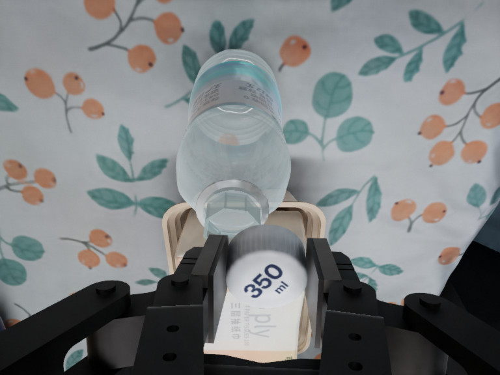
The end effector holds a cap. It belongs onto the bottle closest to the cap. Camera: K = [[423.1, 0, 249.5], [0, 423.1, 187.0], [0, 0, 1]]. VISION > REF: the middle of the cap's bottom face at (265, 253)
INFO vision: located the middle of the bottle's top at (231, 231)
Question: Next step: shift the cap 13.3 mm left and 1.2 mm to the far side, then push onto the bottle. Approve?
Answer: Yes. It's already straight, so go ahead.
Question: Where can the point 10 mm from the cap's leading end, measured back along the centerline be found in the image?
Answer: (266, 273)
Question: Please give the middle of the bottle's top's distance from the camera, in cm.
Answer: 17.6 cm
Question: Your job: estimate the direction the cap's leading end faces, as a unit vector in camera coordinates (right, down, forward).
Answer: [0.00, -0.56, 0.83]
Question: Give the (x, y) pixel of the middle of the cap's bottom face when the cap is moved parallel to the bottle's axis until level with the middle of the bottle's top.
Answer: (264, 228)
